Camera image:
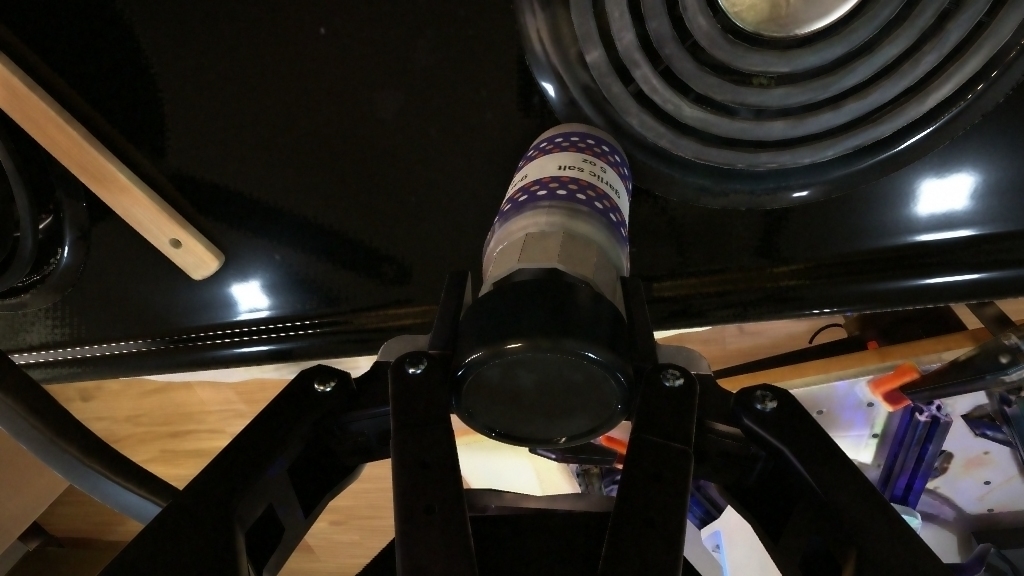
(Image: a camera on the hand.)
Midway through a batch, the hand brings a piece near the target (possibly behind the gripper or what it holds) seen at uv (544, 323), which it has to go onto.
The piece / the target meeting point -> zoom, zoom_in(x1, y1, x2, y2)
zoom_in(390, 160, 690, 460)
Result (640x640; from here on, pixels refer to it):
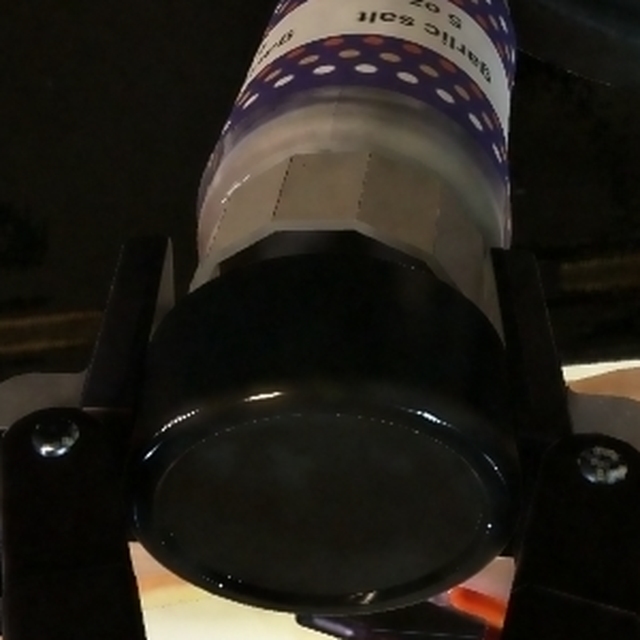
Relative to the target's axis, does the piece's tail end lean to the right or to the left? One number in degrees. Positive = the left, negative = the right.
-7.0
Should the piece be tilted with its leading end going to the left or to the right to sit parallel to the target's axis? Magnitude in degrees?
7.0° right
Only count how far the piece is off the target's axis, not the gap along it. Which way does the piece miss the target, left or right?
right
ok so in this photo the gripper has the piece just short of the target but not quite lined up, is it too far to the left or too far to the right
too far to the right
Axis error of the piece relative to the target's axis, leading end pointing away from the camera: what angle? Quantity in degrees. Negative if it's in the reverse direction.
-9.2
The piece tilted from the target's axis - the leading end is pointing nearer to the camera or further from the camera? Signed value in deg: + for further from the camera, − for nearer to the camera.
-9.2
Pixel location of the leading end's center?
[328, 377]
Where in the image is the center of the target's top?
[328, 348]
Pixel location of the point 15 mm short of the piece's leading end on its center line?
[324, 475]
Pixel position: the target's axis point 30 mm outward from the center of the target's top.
[293, 517]
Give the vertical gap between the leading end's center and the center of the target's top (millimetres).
5.2
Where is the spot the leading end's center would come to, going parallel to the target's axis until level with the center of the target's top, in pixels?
[333, 351]
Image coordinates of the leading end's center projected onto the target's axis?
[323, 373]
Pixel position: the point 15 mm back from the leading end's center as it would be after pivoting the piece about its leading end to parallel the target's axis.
[311, 459]
